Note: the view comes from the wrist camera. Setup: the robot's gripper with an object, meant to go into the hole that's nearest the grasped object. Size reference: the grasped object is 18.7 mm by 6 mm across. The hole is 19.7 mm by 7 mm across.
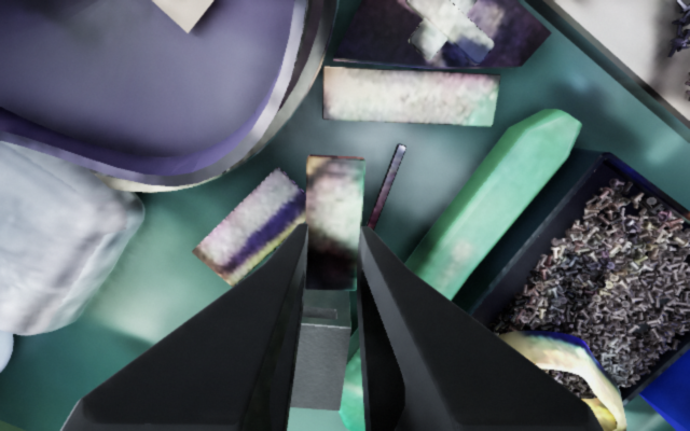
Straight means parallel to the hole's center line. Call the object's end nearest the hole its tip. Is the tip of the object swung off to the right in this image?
Yes.

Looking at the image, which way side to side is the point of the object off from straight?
Right

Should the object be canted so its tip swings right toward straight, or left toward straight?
Left

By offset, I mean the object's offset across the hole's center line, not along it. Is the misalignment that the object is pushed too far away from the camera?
No

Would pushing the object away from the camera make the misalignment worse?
No

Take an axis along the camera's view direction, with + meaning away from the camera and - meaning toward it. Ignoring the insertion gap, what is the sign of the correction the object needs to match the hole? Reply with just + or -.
+

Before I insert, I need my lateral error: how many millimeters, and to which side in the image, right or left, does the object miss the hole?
5.9 mm, right

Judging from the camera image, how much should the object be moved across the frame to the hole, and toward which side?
5.9 mm toward the left

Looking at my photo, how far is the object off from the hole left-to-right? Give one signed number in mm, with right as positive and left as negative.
+5.9 mm
